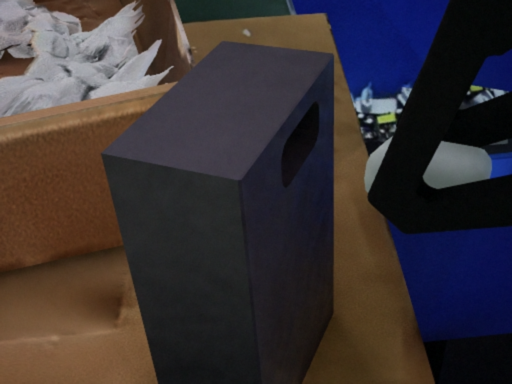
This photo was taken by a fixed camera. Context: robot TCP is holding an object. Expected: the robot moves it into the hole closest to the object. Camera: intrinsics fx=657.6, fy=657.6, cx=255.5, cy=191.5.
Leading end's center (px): [374, 162]
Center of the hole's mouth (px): [301, 143]
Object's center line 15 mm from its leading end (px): [429, 173]
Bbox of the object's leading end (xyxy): [360, 137, 386, 190]
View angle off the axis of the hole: 72°
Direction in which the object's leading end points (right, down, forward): [-0.92, -0.20, 0.34]
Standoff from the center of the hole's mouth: 21 mm
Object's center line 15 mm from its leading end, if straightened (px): [429, 172]
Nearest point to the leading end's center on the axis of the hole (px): [375, 155]
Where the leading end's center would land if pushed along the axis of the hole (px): [300, 149]
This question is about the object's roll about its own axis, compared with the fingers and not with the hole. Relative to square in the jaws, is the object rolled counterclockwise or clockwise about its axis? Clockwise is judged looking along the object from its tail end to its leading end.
Clockwise
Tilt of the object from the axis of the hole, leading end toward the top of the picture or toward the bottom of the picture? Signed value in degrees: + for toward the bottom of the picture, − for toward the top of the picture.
-1
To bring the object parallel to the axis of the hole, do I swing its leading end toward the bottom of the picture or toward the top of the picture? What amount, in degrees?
1° down
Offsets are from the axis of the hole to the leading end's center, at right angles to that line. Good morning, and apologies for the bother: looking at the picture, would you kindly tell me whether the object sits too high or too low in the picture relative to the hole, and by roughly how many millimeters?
Too low, by 2 mm
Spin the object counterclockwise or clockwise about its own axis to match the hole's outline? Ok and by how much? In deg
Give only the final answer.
20° counterclockwise
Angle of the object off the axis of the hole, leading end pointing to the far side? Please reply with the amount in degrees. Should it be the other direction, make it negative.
-1
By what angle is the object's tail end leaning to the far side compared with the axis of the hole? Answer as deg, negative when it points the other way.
1
